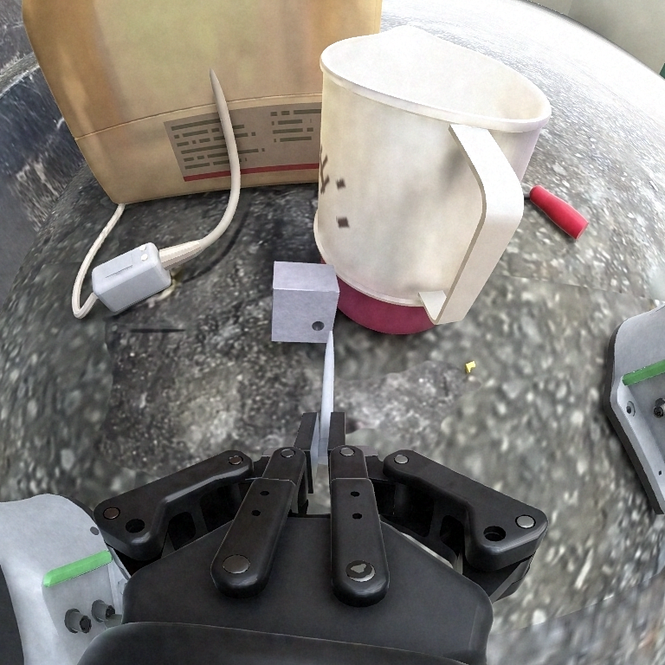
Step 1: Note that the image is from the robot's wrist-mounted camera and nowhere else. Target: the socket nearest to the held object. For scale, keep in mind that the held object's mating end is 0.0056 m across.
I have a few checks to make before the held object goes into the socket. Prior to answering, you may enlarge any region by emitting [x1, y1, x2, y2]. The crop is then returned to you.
[270, 290, 370, 390]
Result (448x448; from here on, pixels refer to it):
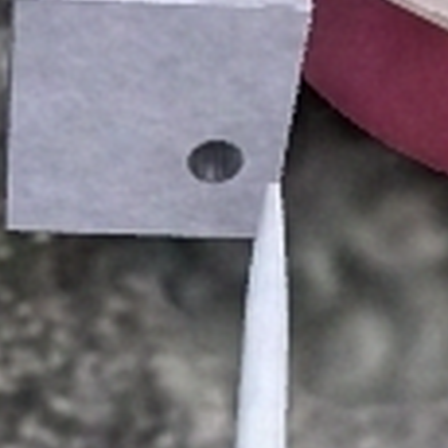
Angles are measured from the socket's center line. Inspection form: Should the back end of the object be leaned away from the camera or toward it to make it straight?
The back end should be leaned 2° toward the camera.
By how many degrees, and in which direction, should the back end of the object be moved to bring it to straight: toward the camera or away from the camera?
2°, toward the camera
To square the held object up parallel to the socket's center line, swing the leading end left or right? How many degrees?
left, 8 deg
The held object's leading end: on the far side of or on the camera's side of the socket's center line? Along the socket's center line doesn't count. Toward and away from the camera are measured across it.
camera's side
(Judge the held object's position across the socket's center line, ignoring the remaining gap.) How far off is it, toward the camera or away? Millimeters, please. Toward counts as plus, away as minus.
+1.8 mm
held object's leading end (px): [271, 189]
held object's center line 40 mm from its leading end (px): [261, 412]
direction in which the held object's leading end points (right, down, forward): [0.03, -0.69, 0.72]
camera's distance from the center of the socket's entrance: 22.6 cm
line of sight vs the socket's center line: 40 deg
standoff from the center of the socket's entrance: 10.0 mm
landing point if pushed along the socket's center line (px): [264, 144]
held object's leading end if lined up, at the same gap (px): [221, 206]
